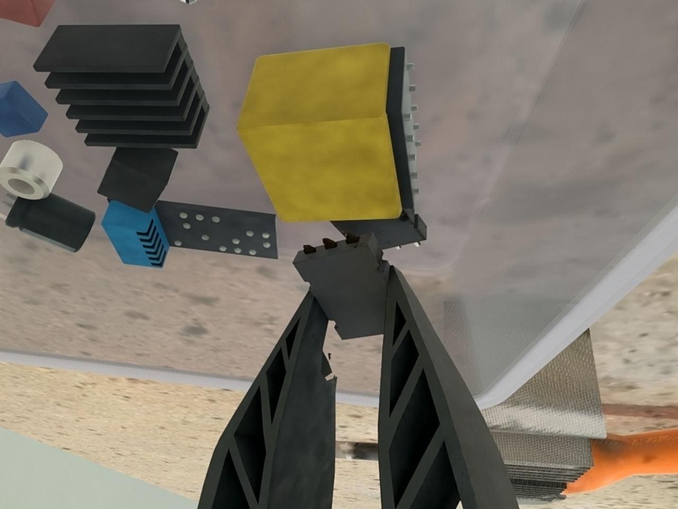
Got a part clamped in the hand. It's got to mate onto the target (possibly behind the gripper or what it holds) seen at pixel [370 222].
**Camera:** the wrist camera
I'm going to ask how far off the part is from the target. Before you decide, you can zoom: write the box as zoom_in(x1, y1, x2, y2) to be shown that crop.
zoom_in(220, 130, 450, 360)
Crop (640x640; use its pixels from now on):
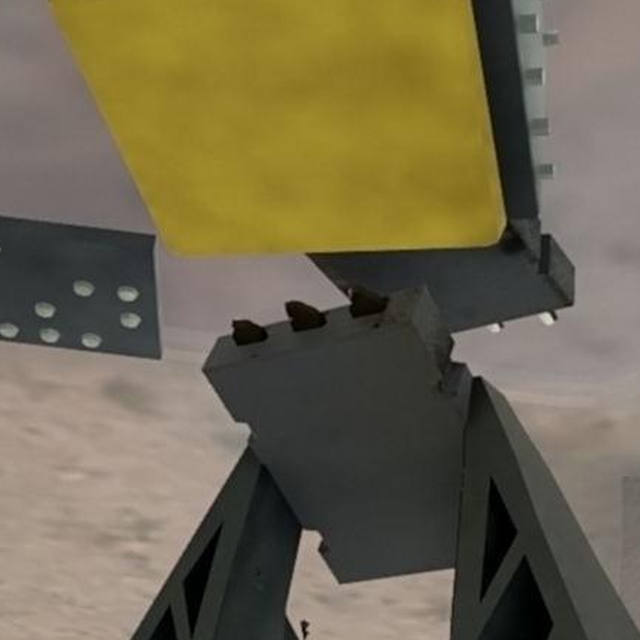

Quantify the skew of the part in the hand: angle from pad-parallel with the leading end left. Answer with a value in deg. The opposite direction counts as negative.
+0.1

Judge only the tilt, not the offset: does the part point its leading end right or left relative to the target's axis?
Right

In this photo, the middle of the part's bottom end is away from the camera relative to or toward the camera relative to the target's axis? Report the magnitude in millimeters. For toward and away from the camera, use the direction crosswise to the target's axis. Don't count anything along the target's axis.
Toward, 0.6 mm

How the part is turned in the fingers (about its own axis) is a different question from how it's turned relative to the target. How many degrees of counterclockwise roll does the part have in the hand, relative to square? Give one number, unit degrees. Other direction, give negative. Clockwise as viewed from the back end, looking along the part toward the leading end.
+0.3

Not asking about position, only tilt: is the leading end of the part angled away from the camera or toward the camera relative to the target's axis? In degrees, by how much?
Away, 17.6°

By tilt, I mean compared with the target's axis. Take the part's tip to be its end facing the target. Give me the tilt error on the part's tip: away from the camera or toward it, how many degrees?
Away from the camera, 17.6°
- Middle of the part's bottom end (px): (386, 426)
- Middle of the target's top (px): (419, 257)
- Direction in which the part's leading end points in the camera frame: [0.27, -0.62, 0.74]
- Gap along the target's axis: 18.2 mm
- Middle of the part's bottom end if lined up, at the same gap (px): (404, 431)
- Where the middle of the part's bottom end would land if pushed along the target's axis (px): (402, 252)
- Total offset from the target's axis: 1.7 mm
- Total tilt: 20.3°
